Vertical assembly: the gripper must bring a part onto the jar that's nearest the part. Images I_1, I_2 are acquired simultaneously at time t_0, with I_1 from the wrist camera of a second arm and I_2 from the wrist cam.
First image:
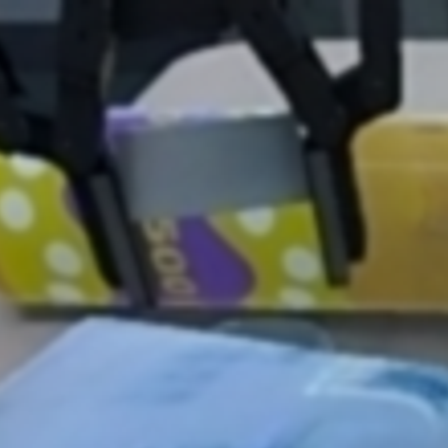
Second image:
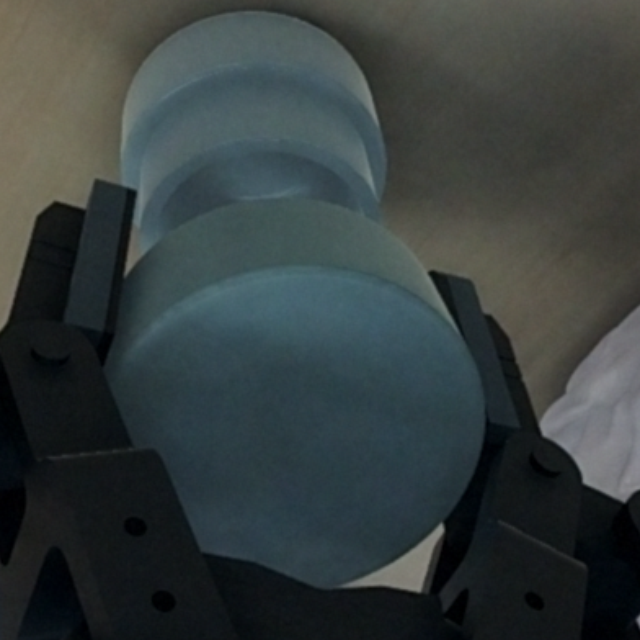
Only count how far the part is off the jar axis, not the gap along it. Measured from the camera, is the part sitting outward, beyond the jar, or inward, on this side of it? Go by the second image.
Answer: Inward
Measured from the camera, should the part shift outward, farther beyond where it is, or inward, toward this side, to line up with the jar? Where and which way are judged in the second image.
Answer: Outward
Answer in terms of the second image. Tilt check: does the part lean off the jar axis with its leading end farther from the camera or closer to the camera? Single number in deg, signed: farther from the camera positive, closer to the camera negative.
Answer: 14.1
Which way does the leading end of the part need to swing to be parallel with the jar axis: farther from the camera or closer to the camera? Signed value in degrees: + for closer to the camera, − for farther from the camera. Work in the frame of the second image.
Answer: 14.1
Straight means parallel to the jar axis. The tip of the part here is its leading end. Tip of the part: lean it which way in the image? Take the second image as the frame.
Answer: Right
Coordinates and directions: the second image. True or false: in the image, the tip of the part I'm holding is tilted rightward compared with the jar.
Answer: False
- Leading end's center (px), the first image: (224, 210)
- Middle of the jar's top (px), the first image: (257, 342)
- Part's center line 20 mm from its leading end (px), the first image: (206, 132)
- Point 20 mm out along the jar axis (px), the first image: (243, 273)
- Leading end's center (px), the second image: (274, 359)
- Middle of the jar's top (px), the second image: (261, 239)
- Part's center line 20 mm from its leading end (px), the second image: (291, 433)
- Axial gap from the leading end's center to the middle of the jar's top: 35.8 mm
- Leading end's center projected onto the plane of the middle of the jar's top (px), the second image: (259, 216)
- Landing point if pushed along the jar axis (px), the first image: (251, 337)
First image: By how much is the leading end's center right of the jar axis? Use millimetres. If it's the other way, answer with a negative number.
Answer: -1.6
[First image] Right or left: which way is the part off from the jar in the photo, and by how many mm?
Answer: Left, 1.6 mm
